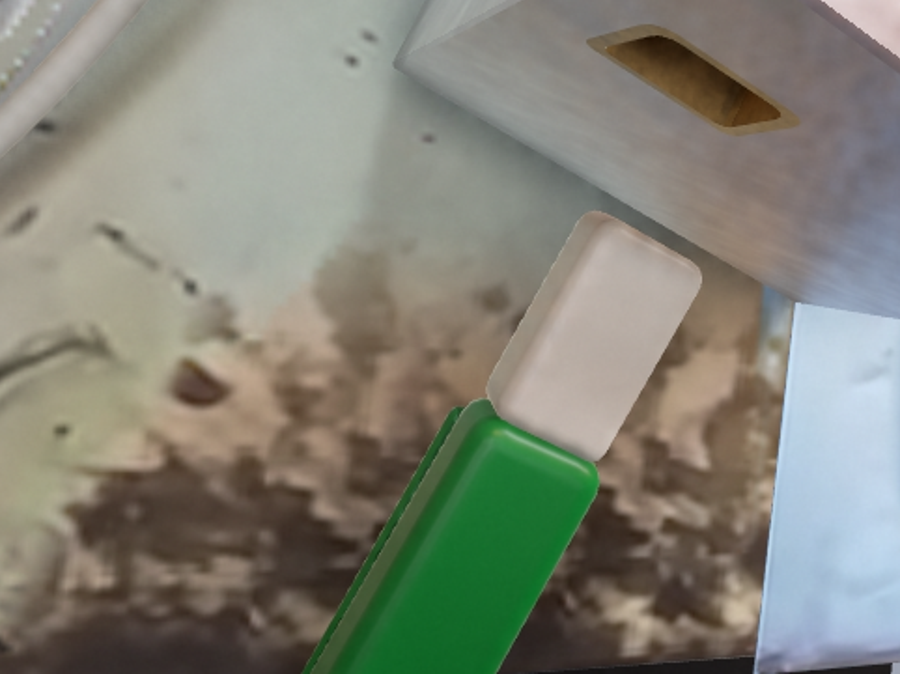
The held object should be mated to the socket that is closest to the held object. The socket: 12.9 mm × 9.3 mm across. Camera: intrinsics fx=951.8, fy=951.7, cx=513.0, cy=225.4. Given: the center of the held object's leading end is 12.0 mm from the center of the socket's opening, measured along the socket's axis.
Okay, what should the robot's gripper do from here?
Tilt the held object's tail end 5 degrees right and 10 degrees to the near side, pivoting on its leading end. Turn it 5 degrees clockwise, as seen from its tail end. Move the held object 0.17 cm left and 0.23 cm to the near side. Then guide it straight in.

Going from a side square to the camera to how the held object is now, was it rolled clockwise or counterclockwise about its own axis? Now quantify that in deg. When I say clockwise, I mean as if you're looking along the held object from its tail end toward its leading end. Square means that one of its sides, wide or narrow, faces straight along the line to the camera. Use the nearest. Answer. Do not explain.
Clockwise, 22 degrees

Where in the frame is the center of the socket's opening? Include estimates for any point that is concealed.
[694, 83]

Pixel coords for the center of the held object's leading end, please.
[647, 236]

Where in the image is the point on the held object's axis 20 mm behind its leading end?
[520, 459]

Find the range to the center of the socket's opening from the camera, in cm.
7.5 cm

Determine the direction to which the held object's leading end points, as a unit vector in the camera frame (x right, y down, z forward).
[0.49, -0.87, -0.04]

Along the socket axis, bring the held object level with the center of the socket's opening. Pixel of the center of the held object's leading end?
[710, 101]
